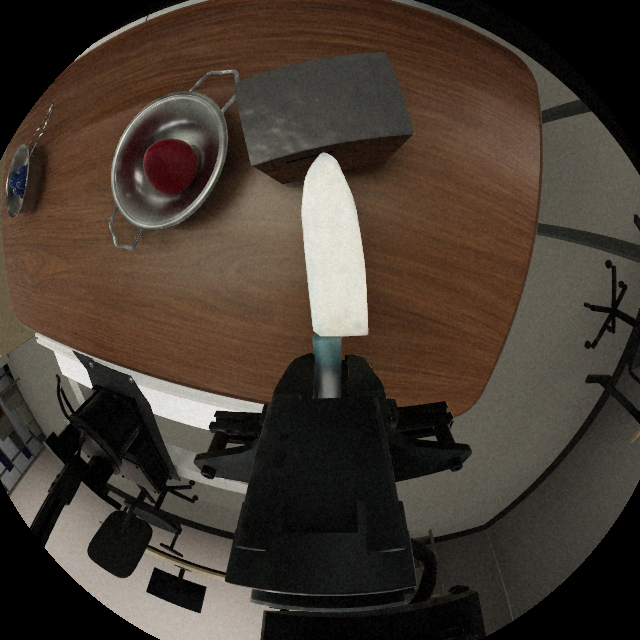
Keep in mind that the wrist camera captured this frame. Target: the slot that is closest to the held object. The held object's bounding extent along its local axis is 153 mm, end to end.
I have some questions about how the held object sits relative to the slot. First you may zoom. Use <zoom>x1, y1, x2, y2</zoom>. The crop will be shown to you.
<zoom>210, 50, 500, 340</zoom>
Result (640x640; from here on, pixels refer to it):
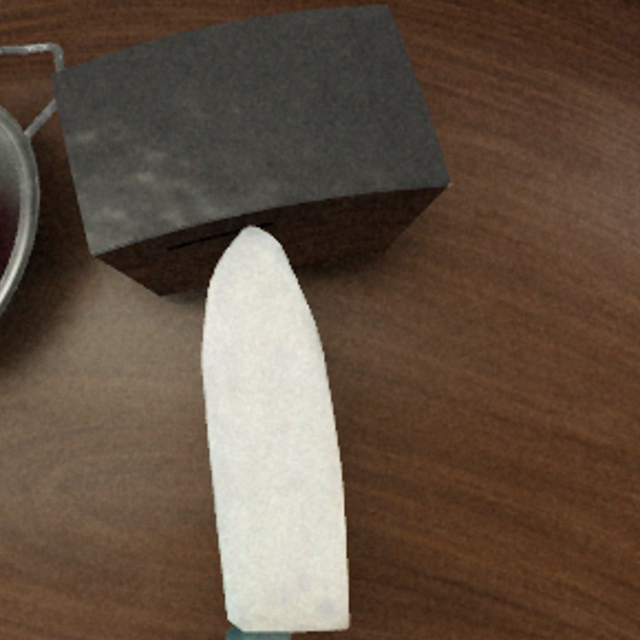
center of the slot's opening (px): (219, 235)
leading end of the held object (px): (252, 226)
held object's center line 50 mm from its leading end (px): (268, 476)
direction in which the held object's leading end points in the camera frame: [-0.07, -0.92, -0.38]
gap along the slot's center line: 2.2 mm
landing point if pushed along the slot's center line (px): (249, 216)

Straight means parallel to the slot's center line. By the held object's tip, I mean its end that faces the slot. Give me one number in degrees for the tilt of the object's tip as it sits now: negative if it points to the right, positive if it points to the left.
-9°

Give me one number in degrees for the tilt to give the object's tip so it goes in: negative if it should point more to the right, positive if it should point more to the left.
+9°

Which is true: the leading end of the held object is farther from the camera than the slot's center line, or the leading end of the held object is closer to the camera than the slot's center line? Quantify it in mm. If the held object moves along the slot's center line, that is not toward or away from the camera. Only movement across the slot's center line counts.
closer, 9.3 mm

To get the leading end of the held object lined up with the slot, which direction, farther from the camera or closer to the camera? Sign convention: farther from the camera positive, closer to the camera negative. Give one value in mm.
9.3

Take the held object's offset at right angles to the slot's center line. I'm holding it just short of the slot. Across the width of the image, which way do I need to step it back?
To the left.
